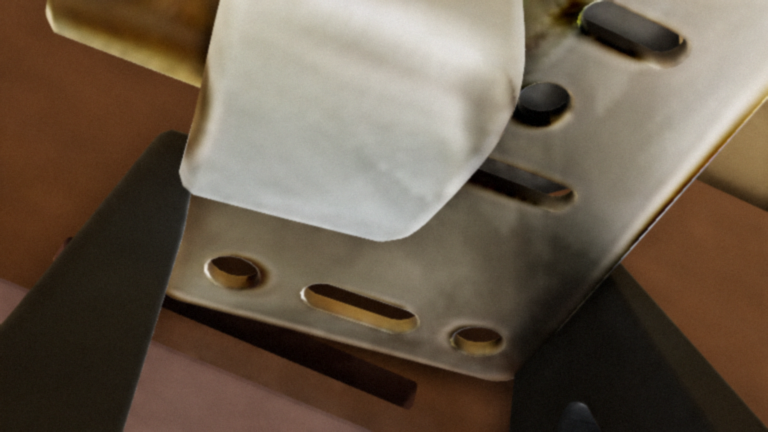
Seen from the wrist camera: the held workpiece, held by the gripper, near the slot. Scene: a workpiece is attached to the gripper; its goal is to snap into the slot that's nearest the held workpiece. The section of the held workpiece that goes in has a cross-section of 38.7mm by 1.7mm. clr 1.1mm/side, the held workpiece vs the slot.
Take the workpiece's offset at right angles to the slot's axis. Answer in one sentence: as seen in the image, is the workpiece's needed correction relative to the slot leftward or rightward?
Its needed correction is leftward.
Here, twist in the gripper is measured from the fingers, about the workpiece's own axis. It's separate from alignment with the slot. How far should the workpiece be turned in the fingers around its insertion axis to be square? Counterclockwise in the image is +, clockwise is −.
3°
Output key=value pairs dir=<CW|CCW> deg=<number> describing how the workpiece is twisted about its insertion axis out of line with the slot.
dir=CCW deg=9
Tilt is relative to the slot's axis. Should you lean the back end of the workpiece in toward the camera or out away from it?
away
